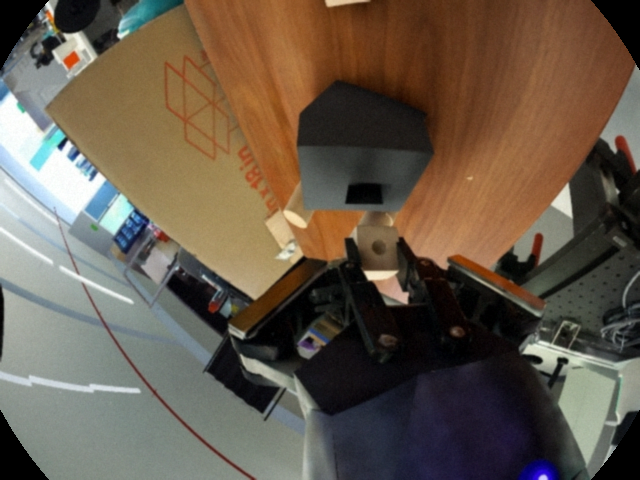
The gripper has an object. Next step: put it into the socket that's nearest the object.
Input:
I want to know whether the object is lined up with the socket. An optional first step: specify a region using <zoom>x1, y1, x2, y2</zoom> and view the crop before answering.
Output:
<zoom>310, 150, 450, 290</zoom>
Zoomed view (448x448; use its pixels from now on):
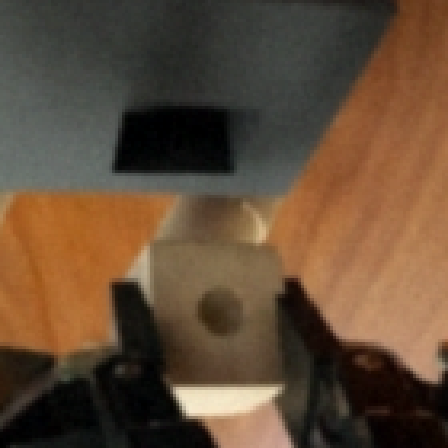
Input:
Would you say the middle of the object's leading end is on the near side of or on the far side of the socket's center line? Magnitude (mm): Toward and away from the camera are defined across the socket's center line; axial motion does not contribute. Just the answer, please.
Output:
0 mm
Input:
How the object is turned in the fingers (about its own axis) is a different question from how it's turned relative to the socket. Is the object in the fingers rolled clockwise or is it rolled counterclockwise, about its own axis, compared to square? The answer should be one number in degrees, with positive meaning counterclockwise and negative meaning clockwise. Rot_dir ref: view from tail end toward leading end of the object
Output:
-9
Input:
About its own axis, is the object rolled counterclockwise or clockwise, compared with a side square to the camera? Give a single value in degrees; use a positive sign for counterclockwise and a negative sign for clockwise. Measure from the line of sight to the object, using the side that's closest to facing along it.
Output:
-19
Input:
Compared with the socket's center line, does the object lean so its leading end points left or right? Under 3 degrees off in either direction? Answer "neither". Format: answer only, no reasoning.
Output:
neither
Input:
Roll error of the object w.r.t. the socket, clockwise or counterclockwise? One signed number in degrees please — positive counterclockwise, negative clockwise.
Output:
-6
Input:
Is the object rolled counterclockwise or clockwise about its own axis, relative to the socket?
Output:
clockwise
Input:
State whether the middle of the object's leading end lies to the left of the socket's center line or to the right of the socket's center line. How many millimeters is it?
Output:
0 mm
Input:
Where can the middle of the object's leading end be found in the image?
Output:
(194, 267)
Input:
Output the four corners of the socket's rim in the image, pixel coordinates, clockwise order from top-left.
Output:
(124, 103), (264, 109), (233, 176), (111, 172)
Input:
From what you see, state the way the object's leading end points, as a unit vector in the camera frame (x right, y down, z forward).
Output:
[0.00, -0.94, 0.35]
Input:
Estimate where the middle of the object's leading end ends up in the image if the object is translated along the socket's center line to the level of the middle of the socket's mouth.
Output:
(185, 143)
